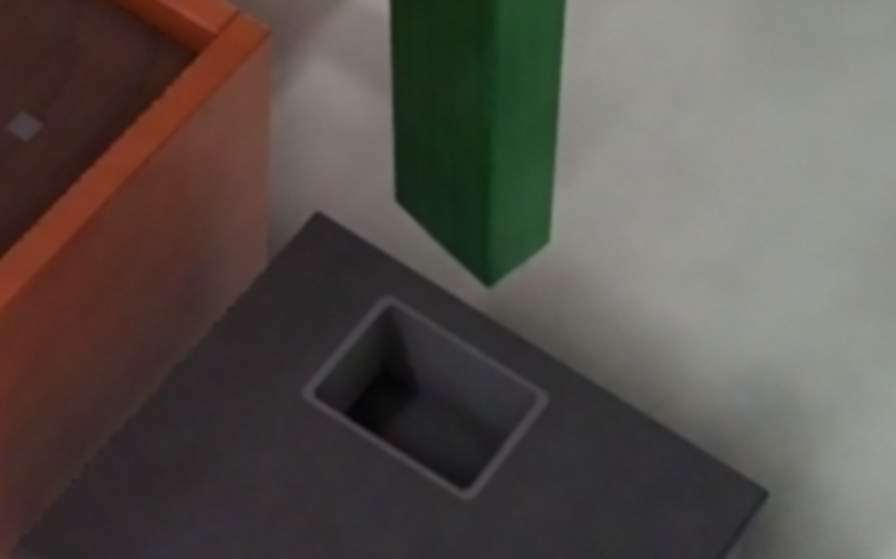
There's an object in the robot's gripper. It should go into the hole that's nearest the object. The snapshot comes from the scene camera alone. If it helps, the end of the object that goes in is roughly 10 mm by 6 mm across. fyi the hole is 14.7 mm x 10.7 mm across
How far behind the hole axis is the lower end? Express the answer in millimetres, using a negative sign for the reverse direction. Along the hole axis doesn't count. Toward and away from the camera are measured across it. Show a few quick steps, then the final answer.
Lower end at [471, 258], hole at [426, 395]
Gap along the axis ≈ 22.8 mm
Pushed straight in, it lands at [448, 409]
Its miss has a component of 10.9 px toward the viewer
Scale that way ≈ 11.04 px/mm
Offset = 10.9 / 11.04 = 1.0 mm
Answer: -1.0
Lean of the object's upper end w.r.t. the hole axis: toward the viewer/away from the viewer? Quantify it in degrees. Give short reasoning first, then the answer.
Lower end at [471, 258]
20 mm back along its center line: [475, 88]
If it were straight, that would be at [497, 95]
The difference has a component of 4.5 px away from the viewer
At about 12.48 px/mm, that's 4.5 / 12.48 = 0.4 mm
Its upper end leans asin(0.4 / 20) = 1° that way, so its lower end points toward the viewer
Answer: away, 1°
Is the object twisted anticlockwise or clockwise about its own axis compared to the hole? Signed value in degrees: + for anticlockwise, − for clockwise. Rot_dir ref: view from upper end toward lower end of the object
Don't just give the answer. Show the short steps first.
Across its lower end, its midline runs from [455, 270] to [488, 245]
Matched to the hole, that would run from [459, 273] to [484, 242]
So it's rolled about 13° clockwise
Answer: -13
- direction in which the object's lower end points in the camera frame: [-0.14, 0.53, 0.84]
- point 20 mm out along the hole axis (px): [445, 263]
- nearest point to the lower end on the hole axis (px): [448, 242]
